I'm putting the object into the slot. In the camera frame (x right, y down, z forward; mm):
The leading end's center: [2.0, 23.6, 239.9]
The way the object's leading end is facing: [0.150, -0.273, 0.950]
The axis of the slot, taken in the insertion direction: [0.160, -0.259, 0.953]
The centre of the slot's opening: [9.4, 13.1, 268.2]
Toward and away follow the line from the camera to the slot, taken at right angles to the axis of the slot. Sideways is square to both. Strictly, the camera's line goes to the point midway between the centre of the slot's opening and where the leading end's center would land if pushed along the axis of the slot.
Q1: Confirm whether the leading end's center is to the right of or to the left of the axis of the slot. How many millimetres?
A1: 1.3 mm left
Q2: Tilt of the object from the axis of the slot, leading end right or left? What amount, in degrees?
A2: 1 degree left
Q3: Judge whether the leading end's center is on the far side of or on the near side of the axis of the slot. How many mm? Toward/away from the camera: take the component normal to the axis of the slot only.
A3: 3.4 mm to the far side
